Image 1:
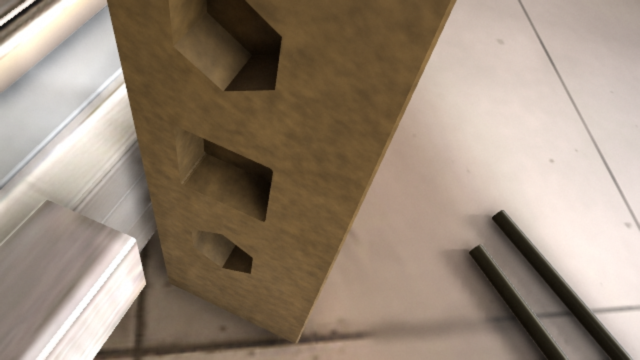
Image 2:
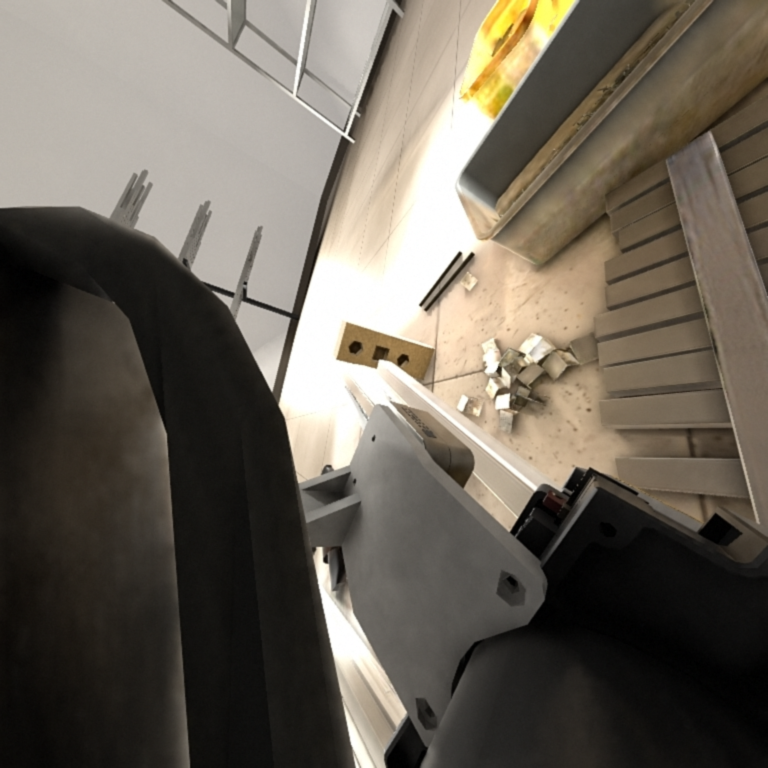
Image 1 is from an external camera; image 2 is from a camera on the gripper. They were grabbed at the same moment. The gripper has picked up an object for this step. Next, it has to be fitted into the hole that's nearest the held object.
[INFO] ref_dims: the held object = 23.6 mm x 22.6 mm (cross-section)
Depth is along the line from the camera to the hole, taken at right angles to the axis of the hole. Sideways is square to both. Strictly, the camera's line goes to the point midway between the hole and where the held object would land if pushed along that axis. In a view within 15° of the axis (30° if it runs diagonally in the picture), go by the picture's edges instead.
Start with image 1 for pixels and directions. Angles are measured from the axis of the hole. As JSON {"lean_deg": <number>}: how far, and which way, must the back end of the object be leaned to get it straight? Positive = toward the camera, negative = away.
{"lean_deg": -4}

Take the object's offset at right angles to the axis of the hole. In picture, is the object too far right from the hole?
No

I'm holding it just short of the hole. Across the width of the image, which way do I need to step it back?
To the right.

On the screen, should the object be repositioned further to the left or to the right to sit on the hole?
It should be repositioned further to the right.
